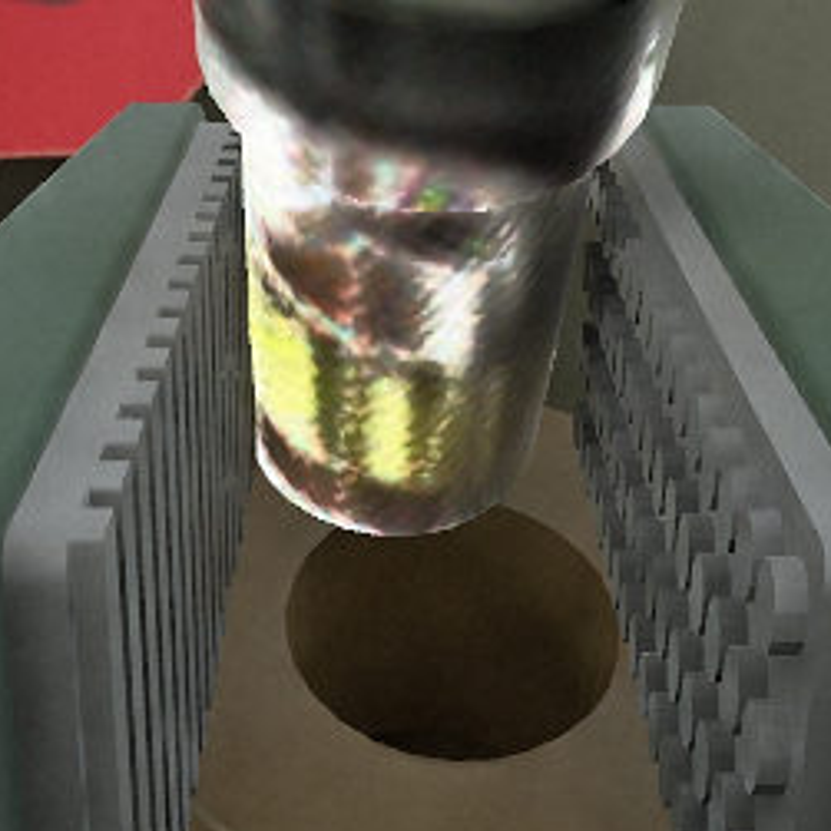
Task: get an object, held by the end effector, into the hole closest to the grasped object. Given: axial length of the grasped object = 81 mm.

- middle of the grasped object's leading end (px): (391, 414)
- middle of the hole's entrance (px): (451, 621)
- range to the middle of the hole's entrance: 14.9 cm
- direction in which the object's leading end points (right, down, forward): [-0.04, 0.51, 0.86]
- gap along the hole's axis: 22.4 mm
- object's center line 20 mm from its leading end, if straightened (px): (405, 177)
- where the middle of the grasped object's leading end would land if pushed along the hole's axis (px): (379, 621)
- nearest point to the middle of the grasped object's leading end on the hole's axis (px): (473, 414)
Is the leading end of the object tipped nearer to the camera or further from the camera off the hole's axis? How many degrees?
7° further
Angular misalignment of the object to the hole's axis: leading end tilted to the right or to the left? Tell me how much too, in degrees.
1° left
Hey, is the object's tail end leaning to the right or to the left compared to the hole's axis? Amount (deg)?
1° right
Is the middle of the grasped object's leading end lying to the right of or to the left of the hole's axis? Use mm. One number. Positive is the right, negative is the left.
-5.7
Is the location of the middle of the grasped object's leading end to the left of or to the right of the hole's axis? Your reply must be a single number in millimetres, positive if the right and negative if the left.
-5.7
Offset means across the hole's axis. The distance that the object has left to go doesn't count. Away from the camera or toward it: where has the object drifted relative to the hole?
Toward it
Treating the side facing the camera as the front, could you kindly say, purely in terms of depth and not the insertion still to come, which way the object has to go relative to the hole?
Toward the back
